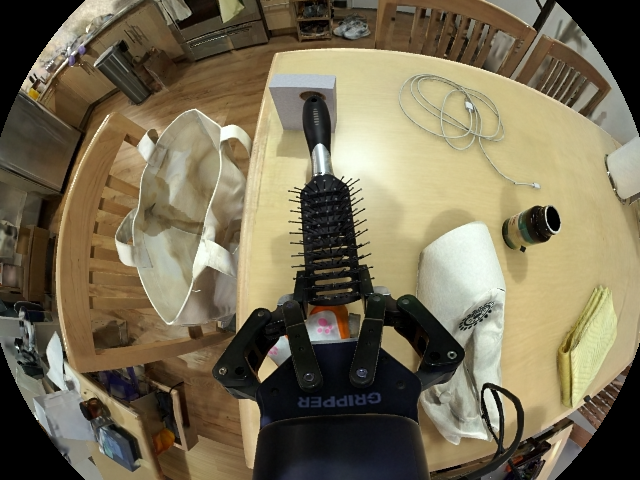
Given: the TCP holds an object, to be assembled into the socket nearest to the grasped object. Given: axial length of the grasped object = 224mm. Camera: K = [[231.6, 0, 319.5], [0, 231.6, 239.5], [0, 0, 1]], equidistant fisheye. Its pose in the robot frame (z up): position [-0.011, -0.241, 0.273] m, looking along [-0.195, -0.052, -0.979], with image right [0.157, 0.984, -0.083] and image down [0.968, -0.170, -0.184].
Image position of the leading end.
[313, 96]

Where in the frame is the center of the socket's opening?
[312, 96]

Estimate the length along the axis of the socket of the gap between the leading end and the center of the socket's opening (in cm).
0.38

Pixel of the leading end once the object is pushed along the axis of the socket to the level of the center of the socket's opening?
[314, 94]

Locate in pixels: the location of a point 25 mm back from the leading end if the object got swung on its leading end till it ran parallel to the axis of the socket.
[309, 111]

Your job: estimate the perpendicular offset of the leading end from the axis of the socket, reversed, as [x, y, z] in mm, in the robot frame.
[-0.8, -2.4, -4.6]

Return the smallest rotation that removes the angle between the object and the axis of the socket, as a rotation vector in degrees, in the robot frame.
[0, 0, -16]

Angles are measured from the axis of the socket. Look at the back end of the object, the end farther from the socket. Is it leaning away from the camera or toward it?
Toward it

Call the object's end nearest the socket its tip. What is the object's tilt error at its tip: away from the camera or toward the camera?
The tip is off by 5° away from the camera.

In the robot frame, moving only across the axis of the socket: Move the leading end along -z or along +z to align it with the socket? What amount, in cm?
0.46 cm -z

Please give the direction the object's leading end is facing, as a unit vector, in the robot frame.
[-1.00, 0.05, 0.00]

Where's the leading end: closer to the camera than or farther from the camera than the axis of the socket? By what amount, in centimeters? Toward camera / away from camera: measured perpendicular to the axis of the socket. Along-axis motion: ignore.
0.51 cm closer

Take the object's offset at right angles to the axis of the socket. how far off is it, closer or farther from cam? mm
closer, 5.1 mm

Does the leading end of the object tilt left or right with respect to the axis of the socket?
Left

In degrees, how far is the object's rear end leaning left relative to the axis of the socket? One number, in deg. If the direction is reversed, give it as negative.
-15
